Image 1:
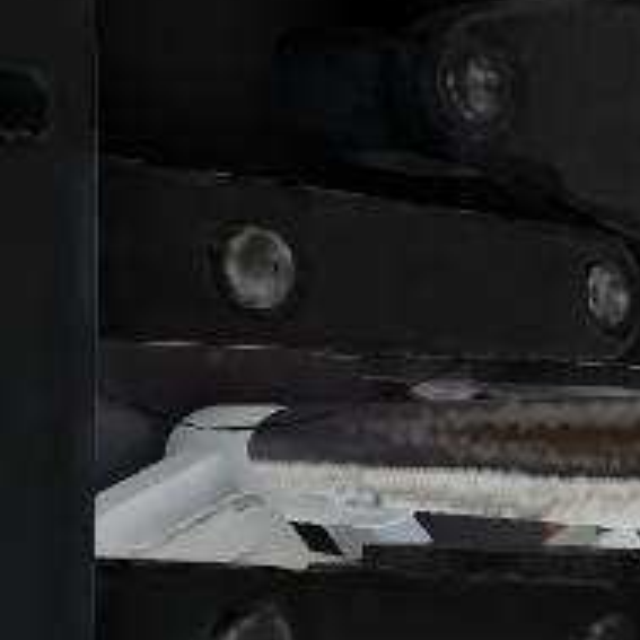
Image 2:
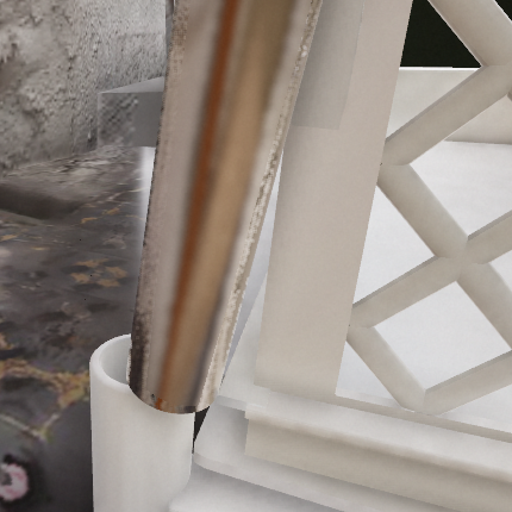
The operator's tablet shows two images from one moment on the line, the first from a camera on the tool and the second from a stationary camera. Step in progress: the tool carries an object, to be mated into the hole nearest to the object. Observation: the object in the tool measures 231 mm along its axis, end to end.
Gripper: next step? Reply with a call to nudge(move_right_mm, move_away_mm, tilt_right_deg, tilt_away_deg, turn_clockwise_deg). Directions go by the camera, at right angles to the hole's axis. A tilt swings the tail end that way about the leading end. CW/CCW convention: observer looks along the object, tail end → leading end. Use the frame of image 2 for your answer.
nudge(-5.2, 9.9, -6, 8, 0)
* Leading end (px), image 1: (306, 453)
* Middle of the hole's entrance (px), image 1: (371, 467)
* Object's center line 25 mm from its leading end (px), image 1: (349, 454)
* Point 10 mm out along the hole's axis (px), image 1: (401, 469)
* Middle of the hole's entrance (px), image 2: (143, 359)
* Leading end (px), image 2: (172, 378)
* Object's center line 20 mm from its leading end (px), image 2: (191, 279)
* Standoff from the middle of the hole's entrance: 3.2 mm
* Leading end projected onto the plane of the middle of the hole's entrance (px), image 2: (171, 394)
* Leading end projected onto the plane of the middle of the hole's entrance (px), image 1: (296, 452)
